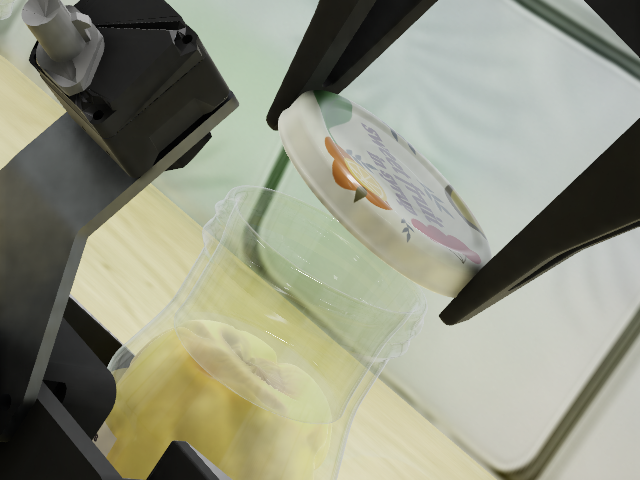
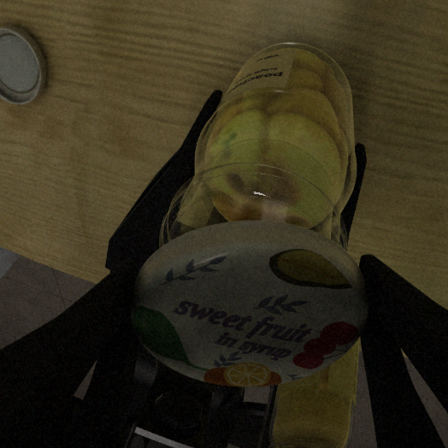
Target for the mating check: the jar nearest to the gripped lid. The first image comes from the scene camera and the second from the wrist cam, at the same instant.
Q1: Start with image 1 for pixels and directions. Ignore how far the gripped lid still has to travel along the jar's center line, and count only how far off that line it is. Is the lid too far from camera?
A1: No

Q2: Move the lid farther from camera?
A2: Yes

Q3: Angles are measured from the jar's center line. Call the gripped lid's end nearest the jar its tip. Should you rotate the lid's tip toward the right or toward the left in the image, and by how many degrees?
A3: Toward the right, 12°

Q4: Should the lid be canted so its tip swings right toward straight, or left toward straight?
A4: Right

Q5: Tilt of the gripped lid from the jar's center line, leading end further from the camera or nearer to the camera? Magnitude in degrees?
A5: further, 3°

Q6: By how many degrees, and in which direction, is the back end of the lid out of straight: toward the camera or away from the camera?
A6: 3°, toward the camera
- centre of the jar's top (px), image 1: (330, 247)
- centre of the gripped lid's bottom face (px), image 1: (375, 203)
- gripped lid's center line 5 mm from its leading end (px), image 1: (390, 188)
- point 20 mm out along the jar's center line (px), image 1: (374, 176)
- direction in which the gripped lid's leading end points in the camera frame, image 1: [-0.65, 0.68, 0.33]
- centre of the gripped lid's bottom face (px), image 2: (249, 306)
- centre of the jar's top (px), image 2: (247, 265)
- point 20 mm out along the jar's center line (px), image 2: (231, 320)
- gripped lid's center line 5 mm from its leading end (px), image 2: (249, 321)
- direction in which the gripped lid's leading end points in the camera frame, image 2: [0.05, -0.44, 0.90]
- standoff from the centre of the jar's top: 15.0 mm
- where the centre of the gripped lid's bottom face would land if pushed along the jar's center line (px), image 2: (260, 266)
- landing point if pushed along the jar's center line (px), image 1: (342, 256)
